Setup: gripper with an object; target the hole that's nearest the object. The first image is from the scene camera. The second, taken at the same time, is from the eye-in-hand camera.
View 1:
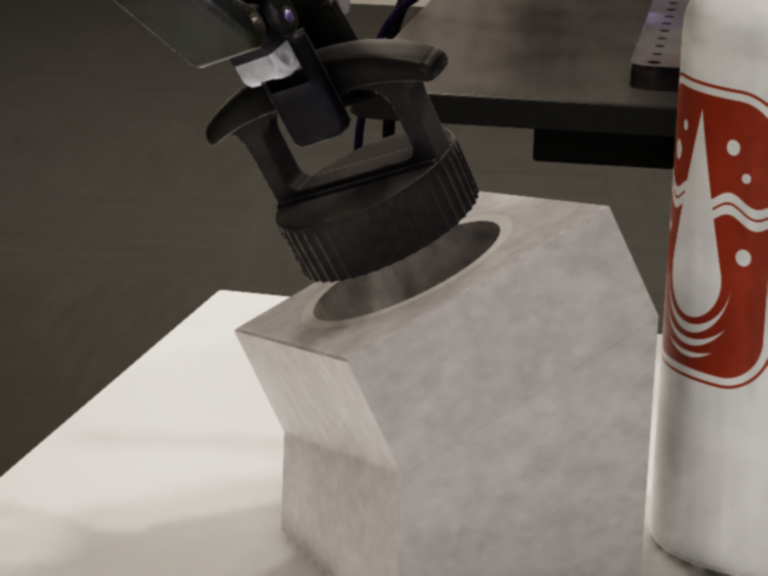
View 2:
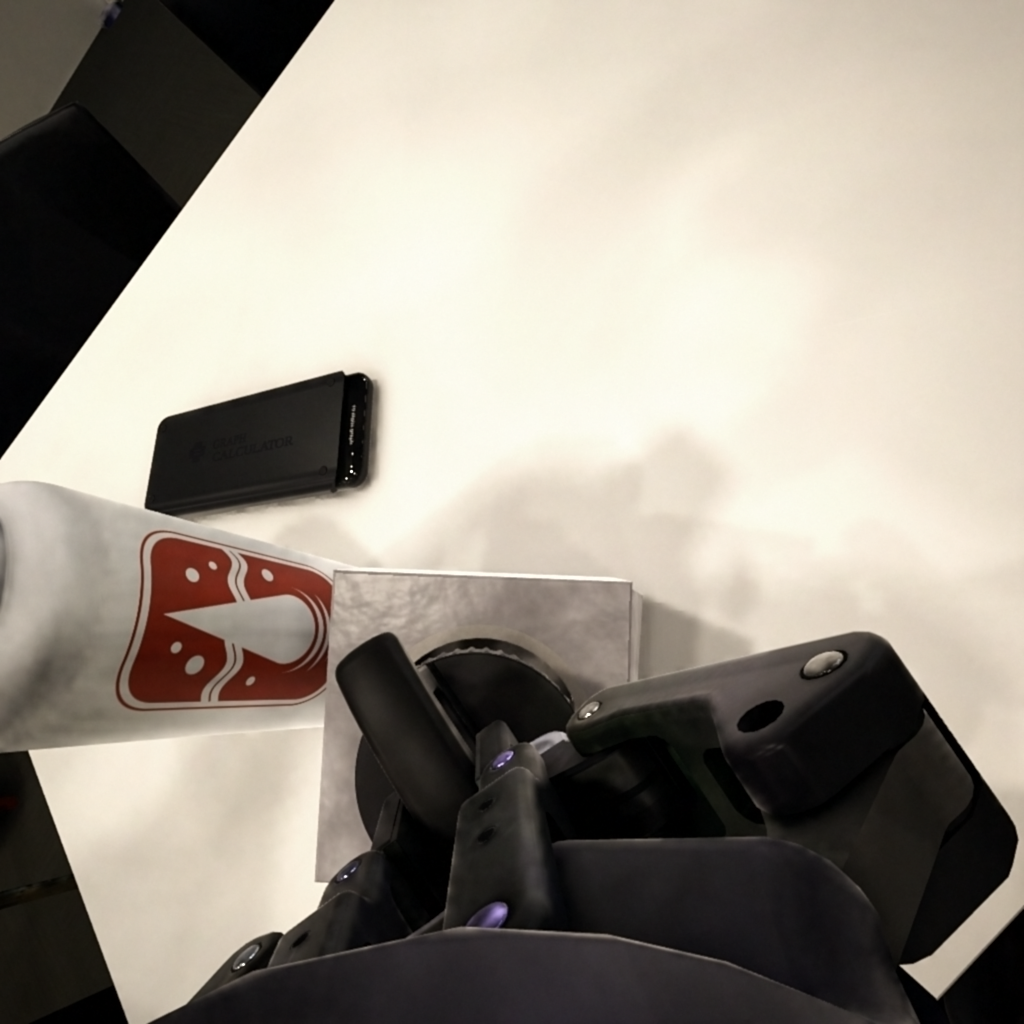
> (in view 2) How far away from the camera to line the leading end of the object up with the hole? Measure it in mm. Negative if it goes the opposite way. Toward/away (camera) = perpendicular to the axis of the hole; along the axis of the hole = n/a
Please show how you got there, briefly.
View 2: leading end at (474, 753), hole at (479, 742)
View 1: leading end at (391, 231), hole at (406, 270)
Let g be the gap along the axis, d the offset away from view 2's camera, and s the offset to the right in view 2
s ≈ -0.9 mm
In view 2 it looks 3.6 mm out along the axis: 0.29 g + 0.96 d + 0.01 s = 3.6
In view 1 it looks 14.6 mm out along the axis: 0.97 g + 0.25 d - 0.05 s = 14.6
Solving: g = 15.2 mm, d = -0.8 mm
Final answer: 0.8
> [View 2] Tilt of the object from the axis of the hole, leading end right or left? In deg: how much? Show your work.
Leading end at (474, 753)
30 mm back along its center line: (473, 781)
If it were straight, that would be at (468, 788)
The difference has a component of 3.8 px right
At about 3.62 px/mm, that's 3.8 / 3.62 = 1.0 mm
Its back end leans asin(1.0 / 30) = 2° that way, so its leading end points left
Final answer: Left, 2°
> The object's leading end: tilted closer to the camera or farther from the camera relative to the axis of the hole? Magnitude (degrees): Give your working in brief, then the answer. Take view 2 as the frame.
If it were straight, the object would be seen about 18° from end-on
It's seen about 14° from end-on
Its back end leans 18 - 14 = 4° closer to the camera, so its leading end points farther from the camera
Final answer: Farther, 4°
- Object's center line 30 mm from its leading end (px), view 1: (353, 157)
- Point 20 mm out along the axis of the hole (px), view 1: (382, 220)
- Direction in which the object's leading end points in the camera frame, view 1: [0.43, 0.84, 0.33]
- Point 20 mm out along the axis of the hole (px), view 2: (476, 761)
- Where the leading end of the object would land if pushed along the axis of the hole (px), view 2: (477, 739)
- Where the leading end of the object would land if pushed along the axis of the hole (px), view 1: (409, 269)
